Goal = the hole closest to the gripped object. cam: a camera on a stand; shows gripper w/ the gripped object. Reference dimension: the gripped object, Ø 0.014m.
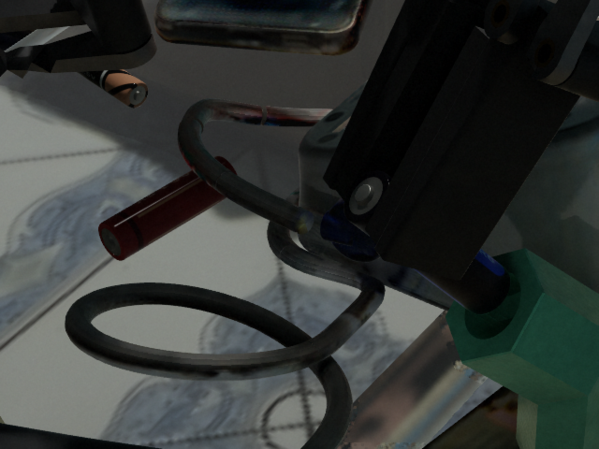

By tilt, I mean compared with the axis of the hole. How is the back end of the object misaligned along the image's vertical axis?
Tilted up
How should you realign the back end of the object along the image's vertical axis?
Tilt it down
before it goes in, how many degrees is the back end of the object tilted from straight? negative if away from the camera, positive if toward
+3°
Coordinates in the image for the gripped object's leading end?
[488, 290]
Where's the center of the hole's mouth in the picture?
[492, 304]
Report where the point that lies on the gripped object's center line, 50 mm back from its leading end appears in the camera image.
[362, 193]
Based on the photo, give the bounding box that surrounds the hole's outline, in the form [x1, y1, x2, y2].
[464, 271, 520, 339]
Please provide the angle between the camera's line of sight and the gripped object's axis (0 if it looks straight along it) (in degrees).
47°
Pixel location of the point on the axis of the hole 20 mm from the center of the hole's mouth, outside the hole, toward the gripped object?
[438, 273]
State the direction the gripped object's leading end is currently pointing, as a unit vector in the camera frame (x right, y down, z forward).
[0.65, 0.48, 0.59]
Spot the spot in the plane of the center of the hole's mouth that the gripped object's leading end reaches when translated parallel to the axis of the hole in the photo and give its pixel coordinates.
[495, 294]
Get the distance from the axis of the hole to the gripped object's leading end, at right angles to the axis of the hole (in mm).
2.7 mm
